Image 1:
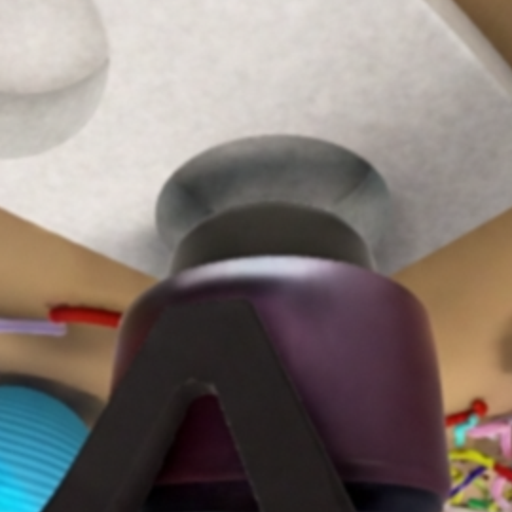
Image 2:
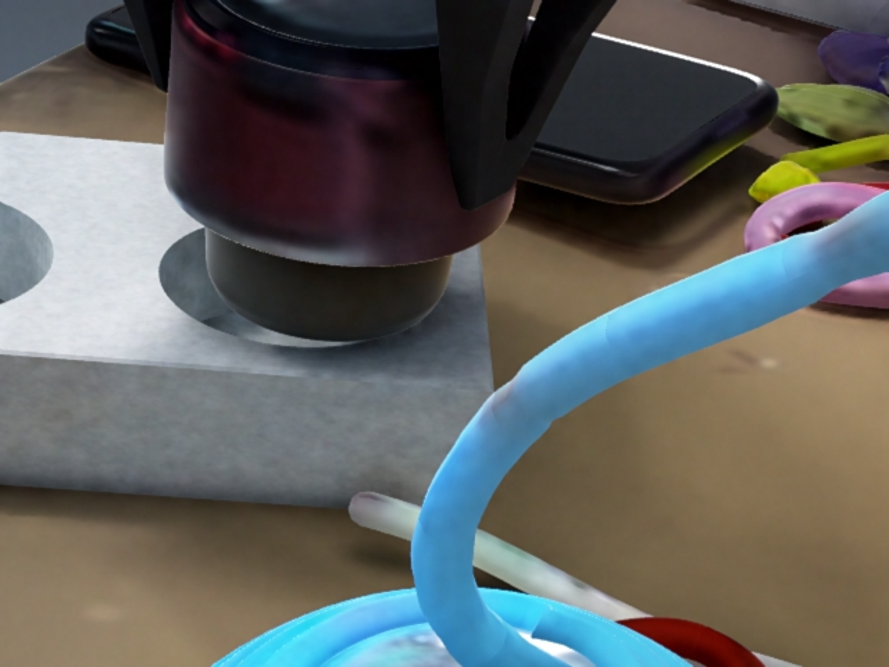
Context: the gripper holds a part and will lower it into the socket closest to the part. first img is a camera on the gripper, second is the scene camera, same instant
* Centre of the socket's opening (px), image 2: [292, 278]

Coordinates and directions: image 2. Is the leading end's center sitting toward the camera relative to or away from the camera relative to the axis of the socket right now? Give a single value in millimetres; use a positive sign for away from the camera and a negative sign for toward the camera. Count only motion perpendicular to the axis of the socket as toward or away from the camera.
-7.7

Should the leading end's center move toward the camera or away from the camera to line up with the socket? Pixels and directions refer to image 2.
Away
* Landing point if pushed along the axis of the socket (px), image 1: [270, 249]
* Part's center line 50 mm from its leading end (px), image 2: [345, 58]
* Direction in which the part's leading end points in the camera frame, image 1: [0.00, -0.80, 0.59]
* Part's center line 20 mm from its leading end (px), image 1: [271, 333]
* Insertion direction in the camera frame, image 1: [-0.01, -0.80, 0.60]

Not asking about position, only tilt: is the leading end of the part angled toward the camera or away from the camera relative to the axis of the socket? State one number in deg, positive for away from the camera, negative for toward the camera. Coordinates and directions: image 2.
1
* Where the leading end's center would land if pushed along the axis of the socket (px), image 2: [324, 300]
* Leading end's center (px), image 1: [271, 259]
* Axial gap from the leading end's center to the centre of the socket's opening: 3.1 mm
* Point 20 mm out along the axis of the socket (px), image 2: [300, 190]
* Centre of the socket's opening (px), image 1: [273, 223]
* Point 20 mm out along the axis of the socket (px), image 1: [275, 297]

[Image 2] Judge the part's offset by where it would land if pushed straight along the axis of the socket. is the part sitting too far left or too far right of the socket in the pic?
too far right
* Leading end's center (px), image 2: [325, 286]

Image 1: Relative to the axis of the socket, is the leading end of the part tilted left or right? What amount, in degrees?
Right, 1°
